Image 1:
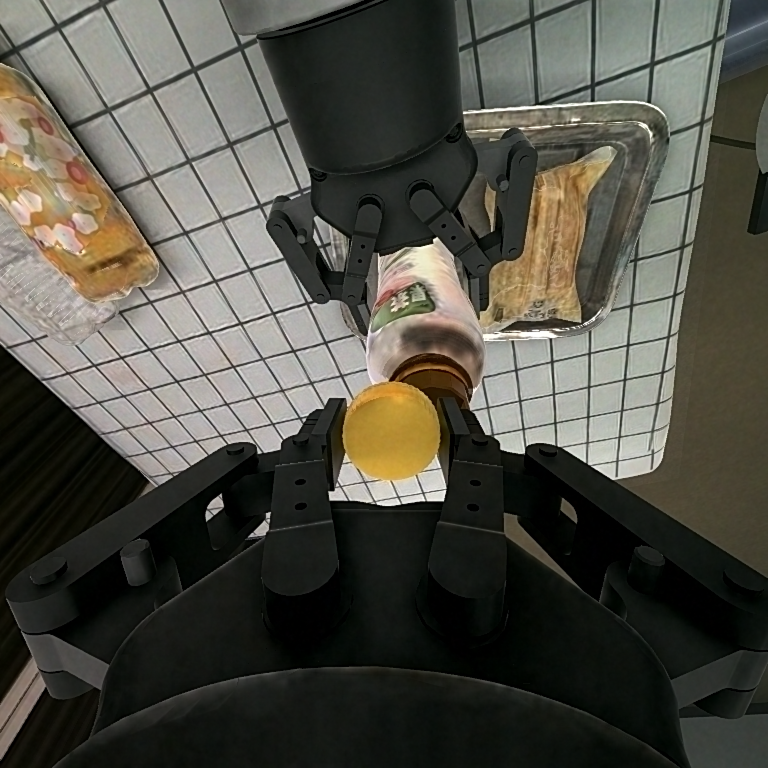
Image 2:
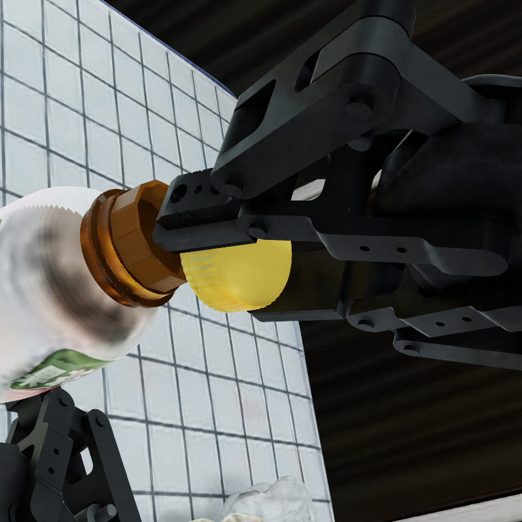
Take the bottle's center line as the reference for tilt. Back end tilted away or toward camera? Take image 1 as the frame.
toward
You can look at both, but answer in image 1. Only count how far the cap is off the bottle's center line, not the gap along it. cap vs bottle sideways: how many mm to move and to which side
17 mm, right
